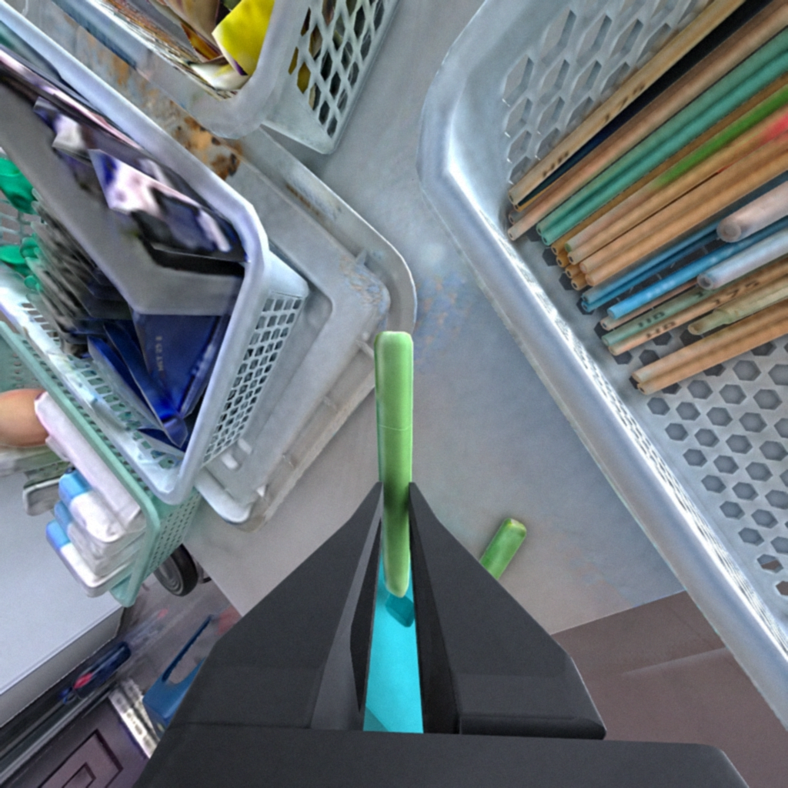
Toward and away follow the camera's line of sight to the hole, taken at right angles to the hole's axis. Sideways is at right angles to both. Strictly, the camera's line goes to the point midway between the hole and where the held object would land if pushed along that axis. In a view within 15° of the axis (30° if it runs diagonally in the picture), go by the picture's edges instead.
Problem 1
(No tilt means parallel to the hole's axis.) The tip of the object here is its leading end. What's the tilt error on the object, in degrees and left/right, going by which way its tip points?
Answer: 15° right
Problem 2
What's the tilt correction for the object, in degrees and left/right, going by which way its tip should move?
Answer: 15° left
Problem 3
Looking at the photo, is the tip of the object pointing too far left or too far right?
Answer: It's pointing too far right.
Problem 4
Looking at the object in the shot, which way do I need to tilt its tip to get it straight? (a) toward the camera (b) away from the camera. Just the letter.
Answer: a
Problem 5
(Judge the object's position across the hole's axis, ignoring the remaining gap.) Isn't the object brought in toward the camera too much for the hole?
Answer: Yes
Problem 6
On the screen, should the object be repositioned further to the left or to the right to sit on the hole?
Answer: It should be repositioned further to the right.
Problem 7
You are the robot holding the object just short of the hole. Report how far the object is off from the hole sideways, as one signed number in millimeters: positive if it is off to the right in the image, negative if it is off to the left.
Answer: -6.9 mm
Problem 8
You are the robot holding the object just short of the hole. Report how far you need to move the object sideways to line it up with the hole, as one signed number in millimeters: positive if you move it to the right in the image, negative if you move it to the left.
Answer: +6.9 mm
